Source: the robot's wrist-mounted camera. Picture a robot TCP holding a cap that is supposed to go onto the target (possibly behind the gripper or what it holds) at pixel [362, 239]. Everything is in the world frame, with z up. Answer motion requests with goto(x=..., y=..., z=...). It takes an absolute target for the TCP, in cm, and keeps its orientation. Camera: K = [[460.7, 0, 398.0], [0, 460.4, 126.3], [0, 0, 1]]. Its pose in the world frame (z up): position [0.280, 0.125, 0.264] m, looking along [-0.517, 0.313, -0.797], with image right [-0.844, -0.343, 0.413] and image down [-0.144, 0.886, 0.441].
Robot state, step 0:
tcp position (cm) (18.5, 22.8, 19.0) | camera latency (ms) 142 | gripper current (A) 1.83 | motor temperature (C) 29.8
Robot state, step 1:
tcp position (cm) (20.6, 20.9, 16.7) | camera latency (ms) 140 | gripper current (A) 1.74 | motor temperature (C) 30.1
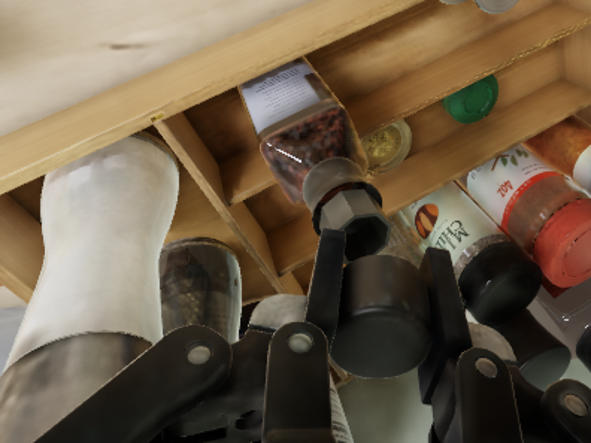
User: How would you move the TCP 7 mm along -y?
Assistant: goto(x=20.6, y=20.2, z=16.7)
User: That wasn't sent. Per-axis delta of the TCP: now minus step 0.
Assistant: (2.1, -1.9, -2.3)
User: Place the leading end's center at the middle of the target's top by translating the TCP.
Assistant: goto(x=20.1, y=21.0, z=14.2)
